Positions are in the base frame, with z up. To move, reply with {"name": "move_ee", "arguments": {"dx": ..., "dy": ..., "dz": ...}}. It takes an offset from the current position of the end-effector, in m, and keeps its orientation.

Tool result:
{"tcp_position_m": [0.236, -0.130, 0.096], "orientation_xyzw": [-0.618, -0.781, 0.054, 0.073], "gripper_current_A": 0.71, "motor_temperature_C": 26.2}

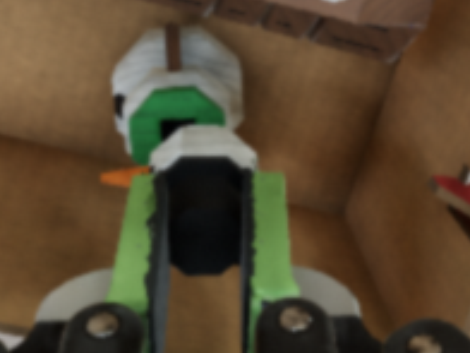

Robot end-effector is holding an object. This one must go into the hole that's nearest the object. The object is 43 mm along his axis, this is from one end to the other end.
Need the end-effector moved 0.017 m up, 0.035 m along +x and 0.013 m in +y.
{"name": "move_ee", "arguments": {"dx": 0.035, "dy": 0.013, "dz": 0.017}}
